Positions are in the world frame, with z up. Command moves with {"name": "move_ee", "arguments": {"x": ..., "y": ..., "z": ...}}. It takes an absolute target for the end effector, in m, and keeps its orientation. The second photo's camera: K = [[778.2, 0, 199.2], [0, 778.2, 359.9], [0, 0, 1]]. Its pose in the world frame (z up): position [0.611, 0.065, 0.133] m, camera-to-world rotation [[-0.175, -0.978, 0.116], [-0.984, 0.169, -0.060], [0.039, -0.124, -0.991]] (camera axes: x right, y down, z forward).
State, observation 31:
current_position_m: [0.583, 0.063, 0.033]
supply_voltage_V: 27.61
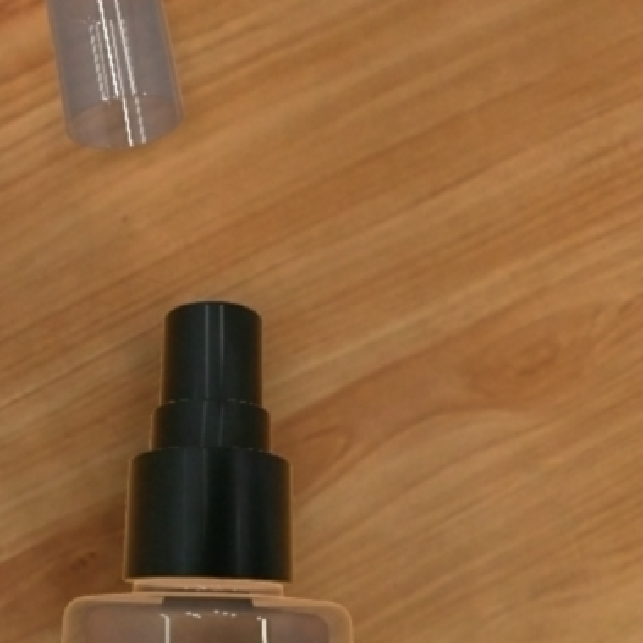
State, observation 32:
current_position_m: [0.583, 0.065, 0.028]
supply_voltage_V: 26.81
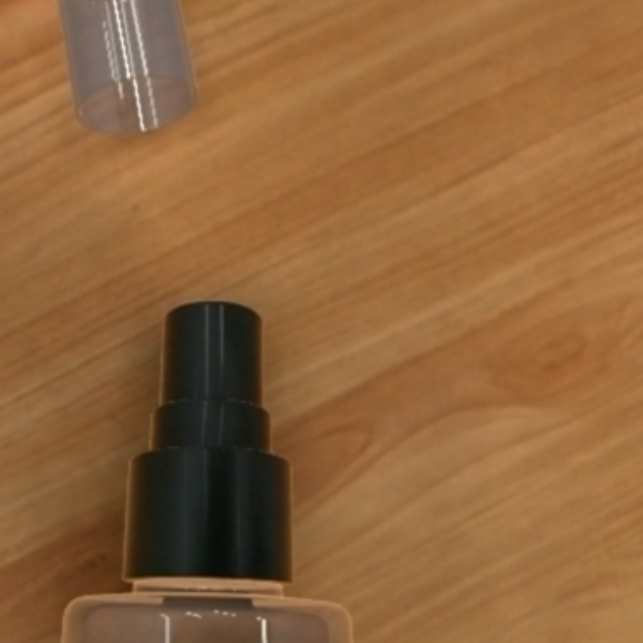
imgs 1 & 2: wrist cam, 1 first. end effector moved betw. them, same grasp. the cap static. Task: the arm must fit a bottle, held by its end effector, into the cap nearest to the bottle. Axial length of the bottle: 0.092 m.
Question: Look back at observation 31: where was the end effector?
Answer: [0.583, 0.063, 0.033]
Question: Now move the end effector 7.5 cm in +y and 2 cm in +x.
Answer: {"name": "move_ee", "arguments": {"x": 0.603, "y": 0.140, "z": 0.028}}
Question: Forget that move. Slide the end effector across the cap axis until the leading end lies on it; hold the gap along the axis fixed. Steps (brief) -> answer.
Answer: Now at [0.583, 0.065, 0.028]
Move by [0.000, 0.006, -0.002]
x: 0.583 + 0.000 = 0.583
y: 0.065 + 0.006 = 0.071
z: 0.028 - 0.002 = 0.026
=> {"name": "move_ee", "arguments": {"x": 0.583, "y": 0.071, "z": 0.026}}
